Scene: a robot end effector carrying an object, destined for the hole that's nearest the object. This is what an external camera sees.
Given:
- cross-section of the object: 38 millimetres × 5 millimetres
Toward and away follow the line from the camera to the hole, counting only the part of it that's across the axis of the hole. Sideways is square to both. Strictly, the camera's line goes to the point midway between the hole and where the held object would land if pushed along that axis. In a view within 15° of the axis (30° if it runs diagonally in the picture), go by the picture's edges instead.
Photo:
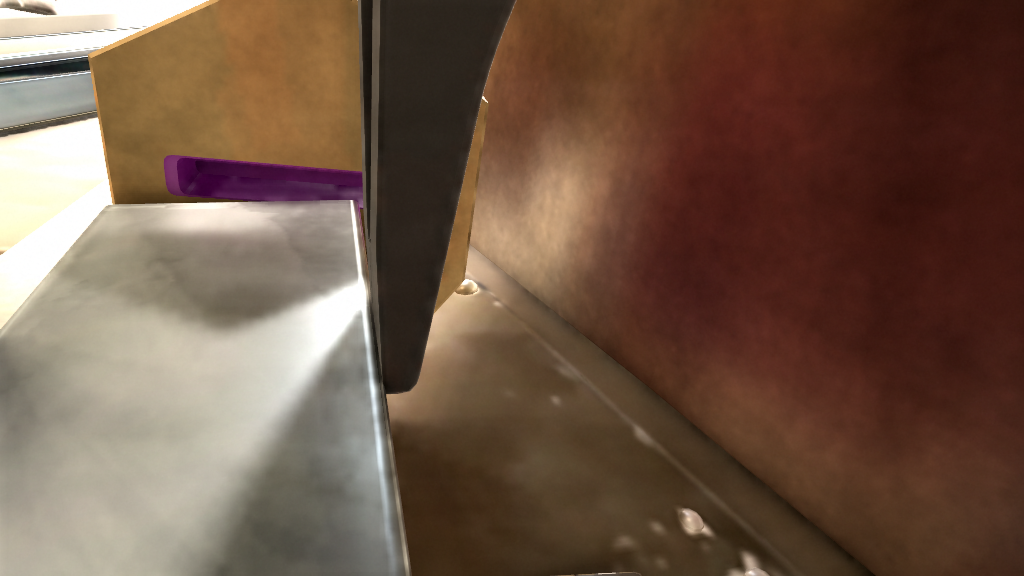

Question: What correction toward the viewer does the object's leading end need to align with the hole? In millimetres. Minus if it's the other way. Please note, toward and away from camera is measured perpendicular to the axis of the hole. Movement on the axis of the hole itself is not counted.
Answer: 6.9
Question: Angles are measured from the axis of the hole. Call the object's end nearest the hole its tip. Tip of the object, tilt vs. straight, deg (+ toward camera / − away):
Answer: -2°
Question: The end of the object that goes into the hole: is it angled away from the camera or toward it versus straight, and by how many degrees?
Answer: Away from the camera, 2°
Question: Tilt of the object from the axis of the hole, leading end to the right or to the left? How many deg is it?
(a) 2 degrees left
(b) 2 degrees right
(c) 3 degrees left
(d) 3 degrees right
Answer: c
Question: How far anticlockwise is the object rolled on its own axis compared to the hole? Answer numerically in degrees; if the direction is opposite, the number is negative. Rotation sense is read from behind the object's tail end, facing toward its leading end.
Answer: 5
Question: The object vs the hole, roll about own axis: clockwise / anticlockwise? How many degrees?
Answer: Anticlockwise, 5 degrees
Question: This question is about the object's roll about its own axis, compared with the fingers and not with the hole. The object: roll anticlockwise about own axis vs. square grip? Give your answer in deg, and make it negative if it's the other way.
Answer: -1
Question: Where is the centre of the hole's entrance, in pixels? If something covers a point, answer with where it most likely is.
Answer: (304, 186)
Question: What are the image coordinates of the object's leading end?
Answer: (239, 216)
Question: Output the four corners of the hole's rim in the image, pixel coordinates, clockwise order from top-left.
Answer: (175, 156), (420, 178), (417, 211), (179, 194)
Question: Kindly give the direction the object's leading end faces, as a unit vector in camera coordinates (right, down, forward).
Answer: [-0.27, -0.48, 0.84]
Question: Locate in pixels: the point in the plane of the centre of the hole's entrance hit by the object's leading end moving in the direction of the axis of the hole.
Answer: (246, 202)
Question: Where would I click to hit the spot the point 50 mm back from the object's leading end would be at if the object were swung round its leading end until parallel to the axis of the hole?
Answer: (134, 429)
